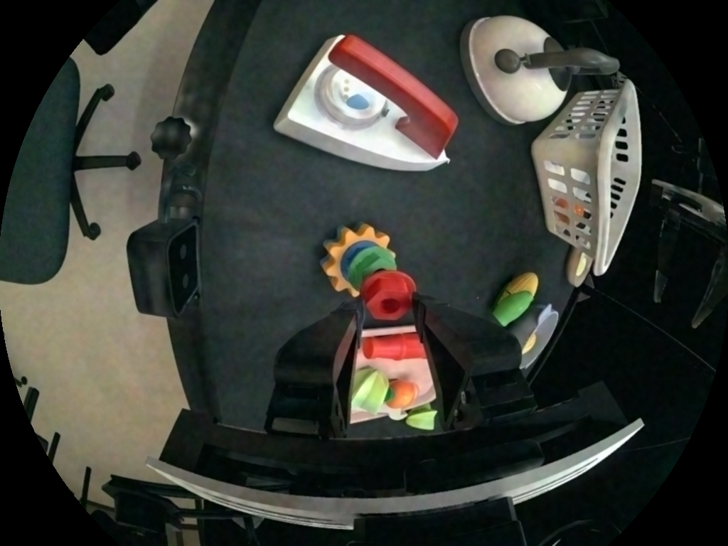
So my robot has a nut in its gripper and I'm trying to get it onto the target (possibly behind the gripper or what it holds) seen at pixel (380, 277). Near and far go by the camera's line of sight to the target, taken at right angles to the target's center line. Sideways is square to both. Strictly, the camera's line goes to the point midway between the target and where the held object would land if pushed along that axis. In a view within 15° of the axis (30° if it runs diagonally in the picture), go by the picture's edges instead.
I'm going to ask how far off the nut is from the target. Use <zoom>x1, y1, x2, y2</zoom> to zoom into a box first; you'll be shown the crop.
<zoom>350, 220, 460, 330</zoom>
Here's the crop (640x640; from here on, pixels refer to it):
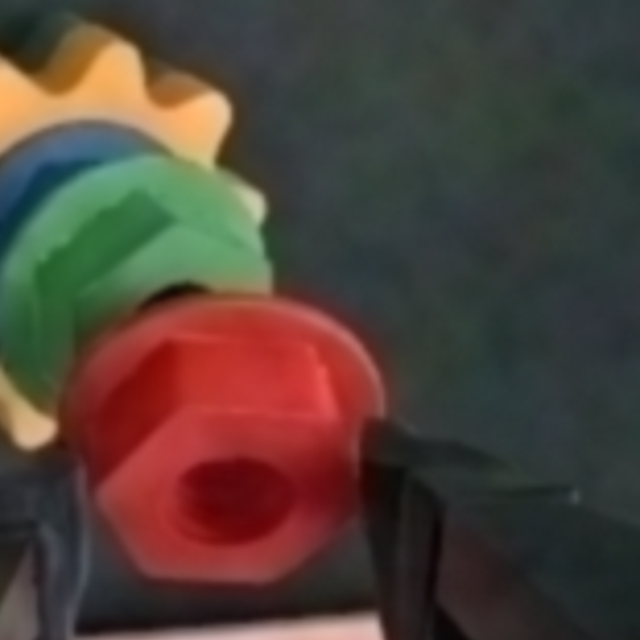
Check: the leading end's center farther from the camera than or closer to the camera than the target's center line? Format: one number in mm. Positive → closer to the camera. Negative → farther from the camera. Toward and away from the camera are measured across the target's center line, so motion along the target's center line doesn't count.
-3.9
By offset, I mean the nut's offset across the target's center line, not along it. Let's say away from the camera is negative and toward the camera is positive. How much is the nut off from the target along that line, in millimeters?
-3.9 mm
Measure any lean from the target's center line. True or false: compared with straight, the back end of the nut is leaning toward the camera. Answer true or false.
true
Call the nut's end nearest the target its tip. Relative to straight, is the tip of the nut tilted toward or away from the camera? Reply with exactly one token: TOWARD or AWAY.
AWAY
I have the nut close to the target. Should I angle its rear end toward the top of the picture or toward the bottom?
Top
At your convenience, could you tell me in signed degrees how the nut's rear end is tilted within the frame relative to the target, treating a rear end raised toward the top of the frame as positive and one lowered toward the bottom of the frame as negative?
-26°
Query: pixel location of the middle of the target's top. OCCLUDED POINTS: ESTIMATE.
[175, 338]
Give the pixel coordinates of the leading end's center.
[219, 416]
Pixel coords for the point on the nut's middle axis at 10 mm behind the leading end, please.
[226, 484]
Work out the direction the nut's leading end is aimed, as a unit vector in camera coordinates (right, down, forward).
[-0.01, -0.63, 0.78]
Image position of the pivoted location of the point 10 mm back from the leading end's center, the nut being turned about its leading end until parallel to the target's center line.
[266, 462]
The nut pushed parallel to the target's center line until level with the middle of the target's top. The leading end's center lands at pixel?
[178, 376]
